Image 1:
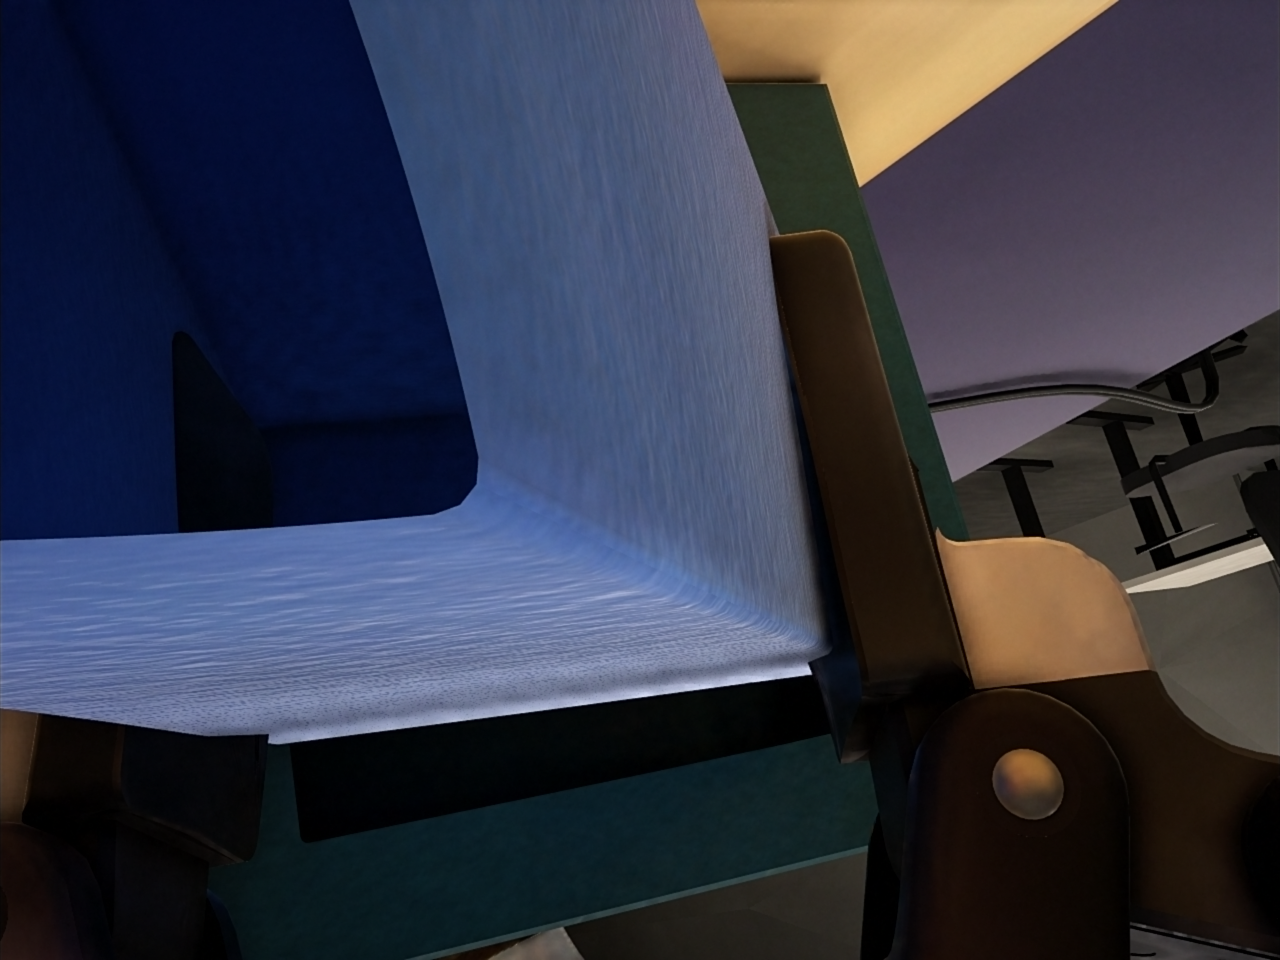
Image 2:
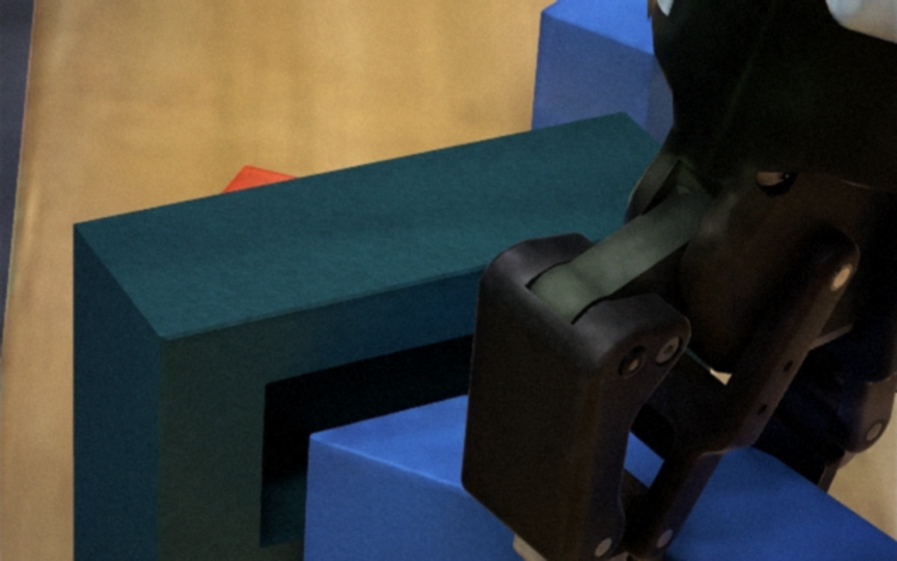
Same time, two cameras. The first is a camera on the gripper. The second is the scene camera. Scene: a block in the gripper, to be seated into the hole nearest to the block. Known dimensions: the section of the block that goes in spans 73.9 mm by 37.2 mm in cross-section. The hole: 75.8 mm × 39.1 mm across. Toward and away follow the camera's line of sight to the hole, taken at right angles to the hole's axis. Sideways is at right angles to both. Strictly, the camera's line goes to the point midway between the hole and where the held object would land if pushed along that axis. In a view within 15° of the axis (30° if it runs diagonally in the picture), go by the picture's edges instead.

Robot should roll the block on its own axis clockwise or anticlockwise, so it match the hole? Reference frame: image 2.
anticlockwise

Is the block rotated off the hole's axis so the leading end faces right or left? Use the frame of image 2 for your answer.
Left

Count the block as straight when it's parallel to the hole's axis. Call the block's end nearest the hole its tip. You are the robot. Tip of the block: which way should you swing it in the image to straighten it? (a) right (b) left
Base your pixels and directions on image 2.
a

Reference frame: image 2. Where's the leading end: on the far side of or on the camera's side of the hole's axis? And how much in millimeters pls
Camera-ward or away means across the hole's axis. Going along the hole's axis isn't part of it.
Far side, 7 mm

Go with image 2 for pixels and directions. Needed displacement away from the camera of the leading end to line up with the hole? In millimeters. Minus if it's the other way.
-7

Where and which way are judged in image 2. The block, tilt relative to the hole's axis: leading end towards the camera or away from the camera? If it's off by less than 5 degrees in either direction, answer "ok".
ok

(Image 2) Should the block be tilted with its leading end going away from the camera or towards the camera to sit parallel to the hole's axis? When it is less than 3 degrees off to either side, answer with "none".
none
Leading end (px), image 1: (576, 551)
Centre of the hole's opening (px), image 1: (589, 624)
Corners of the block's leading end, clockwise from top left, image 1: (251, 428), (831, 388), (881, 666), (271, 745)
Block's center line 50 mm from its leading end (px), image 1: (664, 440)
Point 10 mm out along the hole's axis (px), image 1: (608, 604)
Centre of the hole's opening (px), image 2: (438, 423)
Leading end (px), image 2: (465, 475)
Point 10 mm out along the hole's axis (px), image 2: (462, 451)
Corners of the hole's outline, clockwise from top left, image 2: (265, 382), (614, 300), (597, 462), (258, 549)
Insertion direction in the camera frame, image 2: [-0.46, -0.50, 0.74]
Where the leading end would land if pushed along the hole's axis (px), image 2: (445, 453)
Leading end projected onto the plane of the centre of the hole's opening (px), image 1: (562, 569)

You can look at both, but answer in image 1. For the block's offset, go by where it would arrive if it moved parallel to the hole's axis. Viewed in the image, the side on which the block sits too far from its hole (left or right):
Left

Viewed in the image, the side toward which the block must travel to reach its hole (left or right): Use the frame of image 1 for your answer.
Right
